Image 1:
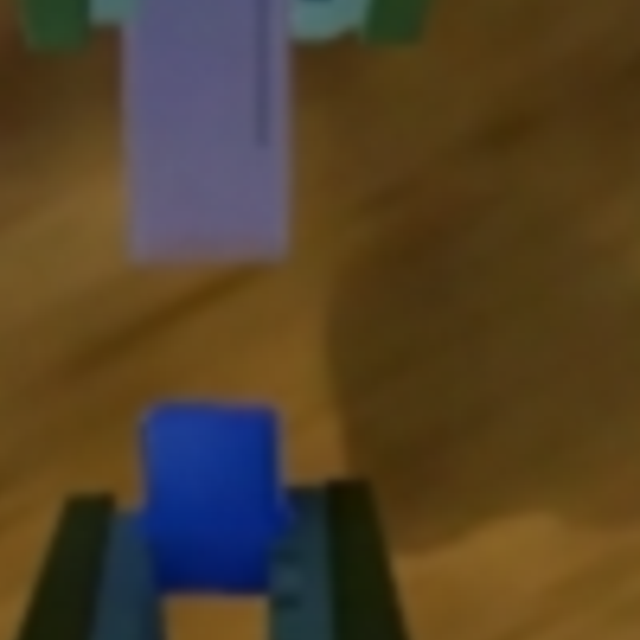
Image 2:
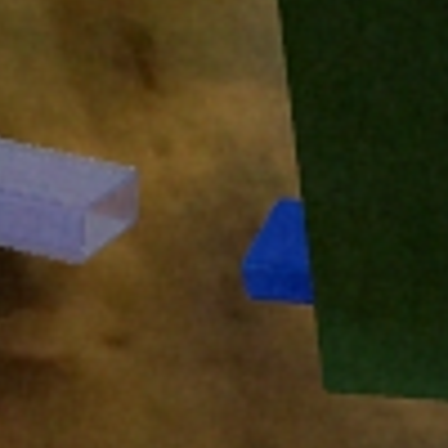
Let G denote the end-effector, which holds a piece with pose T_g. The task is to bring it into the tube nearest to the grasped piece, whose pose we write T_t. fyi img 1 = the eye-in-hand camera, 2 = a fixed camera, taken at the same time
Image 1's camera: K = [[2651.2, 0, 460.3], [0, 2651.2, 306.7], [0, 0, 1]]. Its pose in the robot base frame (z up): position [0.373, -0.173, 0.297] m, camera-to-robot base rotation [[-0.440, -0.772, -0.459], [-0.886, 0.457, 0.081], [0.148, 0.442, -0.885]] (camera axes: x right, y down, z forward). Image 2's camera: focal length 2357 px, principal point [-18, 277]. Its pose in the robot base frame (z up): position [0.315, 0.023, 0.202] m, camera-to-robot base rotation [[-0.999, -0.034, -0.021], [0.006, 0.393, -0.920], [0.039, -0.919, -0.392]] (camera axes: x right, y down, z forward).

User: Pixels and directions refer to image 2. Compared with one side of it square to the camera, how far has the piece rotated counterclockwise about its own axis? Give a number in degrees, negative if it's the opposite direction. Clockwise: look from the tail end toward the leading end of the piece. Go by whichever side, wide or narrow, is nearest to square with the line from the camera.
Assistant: 35

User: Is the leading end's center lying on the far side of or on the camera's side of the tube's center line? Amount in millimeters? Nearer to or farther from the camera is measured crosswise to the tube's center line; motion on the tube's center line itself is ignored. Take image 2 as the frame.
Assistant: 0 mm

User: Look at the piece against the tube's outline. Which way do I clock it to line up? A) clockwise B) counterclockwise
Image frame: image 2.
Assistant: A

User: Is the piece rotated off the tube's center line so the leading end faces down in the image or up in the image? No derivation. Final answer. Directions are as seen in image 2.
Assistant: Down

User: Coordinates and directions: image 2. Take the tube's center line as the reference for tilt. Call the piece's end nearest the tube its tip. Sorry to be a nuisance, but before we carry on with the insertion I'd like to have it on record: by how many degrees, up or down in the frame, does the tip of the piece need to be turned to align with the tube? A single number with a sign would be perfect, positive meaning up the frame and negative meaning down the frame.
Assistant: +9°
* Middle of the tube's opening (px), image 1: [207, 248]
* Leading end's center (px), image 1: [210, 412]
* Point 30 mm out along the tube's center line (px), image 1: [209, 626]
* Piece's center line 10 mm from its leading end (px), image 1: [217, 546]
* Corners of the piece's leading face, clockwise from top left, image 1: [149, 403], [281, 405], [272, 423], [138, 420]
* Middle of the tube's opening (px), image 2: [110, 216]
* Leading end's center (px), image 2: [262, 248]
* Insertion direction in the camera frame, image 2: [-0.88, -0.22, 0.42]
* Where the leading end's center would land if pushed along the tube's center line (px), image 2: [111, 213]
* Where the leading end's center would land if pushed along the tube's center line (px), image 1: [209, 249]
